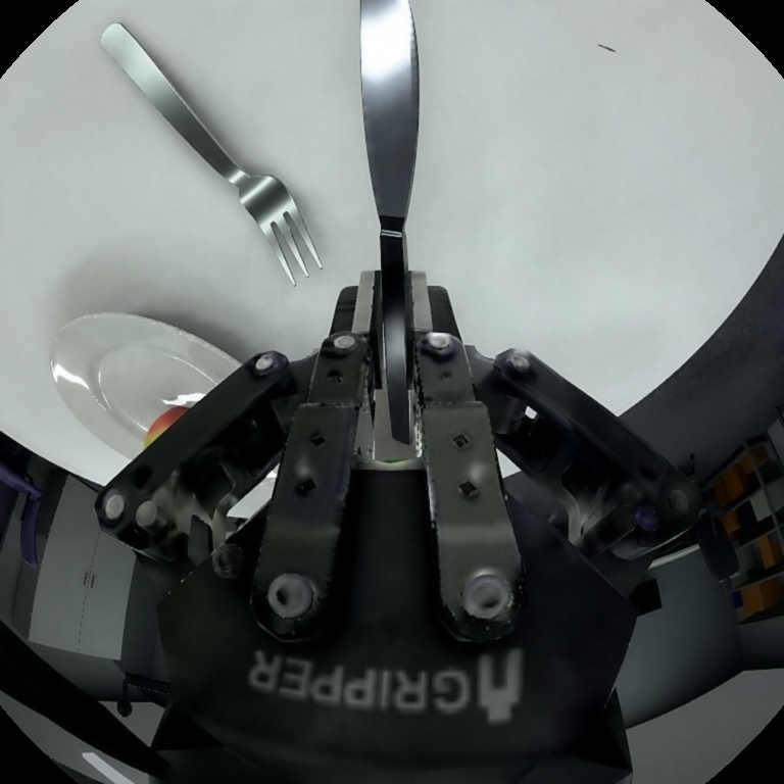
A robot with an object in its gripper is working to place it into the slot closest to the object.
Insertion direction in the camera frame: [0.02, 0.63, 0.77]

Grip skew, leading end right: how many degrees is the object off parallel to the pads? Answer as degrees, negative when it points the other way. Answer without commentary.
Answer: 0.9
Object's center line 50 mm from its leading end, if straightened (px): (402, 377)
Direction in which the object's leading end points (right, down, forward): [0.04, 0.69, 0.72]
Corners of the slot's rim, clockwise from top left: (385, 460), (406, 460), (406, 467), (385, 468)
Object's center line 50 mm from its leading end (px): (400, 370)
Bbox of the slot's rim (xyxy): [385, 460, 406, 468]
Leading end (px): (402, 440)
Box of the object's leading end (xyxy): [391, 434, 413, 446]
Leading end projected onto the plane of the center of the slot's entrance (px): (402, 464)
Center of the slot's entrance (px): (396, 464)
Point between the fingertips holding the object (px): (394, 293)

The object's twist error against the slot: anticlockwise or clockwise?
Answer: The twist error is clockwise.

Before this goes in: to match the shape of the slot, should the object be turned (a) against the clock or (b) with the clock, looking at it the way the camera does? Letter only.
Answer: a

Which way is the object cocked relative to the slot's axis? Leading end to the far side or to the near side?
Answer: Near side

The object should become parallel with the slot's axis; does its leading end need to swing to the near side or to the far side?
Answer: Far side

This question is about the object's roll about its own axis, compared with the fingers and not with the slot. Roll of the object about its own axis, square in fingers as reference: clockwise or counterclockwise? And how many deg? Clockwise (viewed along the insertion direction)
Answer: Clockwise, 28.0°

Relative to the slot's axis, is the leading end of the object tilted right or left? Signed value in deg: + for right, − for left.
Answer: 0.9

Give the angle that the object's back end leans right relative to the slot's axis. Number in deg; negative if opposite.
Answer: -0.9
